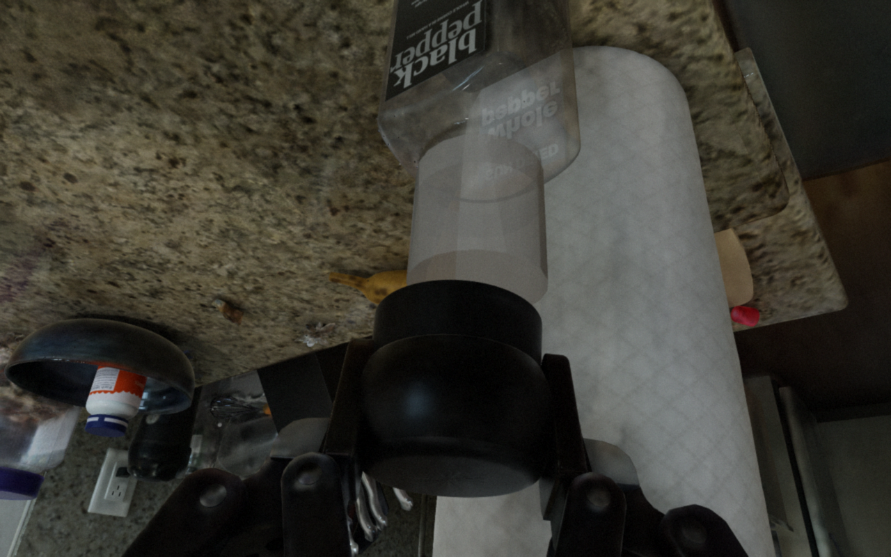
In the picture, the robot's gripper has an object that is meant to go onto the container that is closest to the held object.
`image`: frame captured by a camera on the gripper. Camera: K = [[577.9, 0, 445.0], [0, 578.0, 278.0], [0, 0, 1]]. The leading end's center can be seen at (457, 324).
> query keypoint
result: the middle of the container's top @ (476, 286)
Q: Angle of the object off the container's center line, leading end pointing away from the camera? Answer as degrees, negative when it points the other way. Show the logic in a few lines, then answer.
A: If it were straight, the object would be seen about 66° from end-on
It's seen about 61° from end-on
Its tail end leans 66 - 61 = 5° nearer to the camera, so its leading end points further from the camera
Final answer: 5
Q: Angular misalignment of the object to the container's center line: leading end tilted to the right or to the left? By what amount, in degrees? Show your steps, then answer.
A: Leading end at (457, 324)
30 mm back along its center line: (451, 426)
If it were straight, that would be at (453, 429)
The difference has a component of 2.2 px to the left
At about 3.85 px/mm, that's 2.2 / 3.85 = 0.6 mm
Its tail end leans asin(0.6 / 30) = 1° that way, so its leading end points to the right
Final answer: right, 1°
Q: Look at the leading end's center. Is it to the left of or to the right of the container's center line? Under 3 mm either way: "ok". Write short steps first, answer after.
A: Leading end at (457, 324), container at (476, 286)
Gap along the axis ≈ 12.5 mm
Pushed straight on, it lands at (459, 286)
Its miss has a component of 17.3 px to the left
Scale that way ≈ 3.37 px/mm
Offset = 17.3 / 3.37 = 5.1 mm
Final answer: left
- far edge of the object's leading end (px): (457, 360)
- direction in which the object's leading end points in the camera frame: [0.07, -0.84, 0.55]
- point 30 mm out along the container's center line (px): (474, 384)
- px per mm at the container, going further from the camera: 1.6
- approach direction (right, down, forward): [0.05, -0.87, 0.48]
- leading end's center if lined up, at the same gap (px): (475, 325)
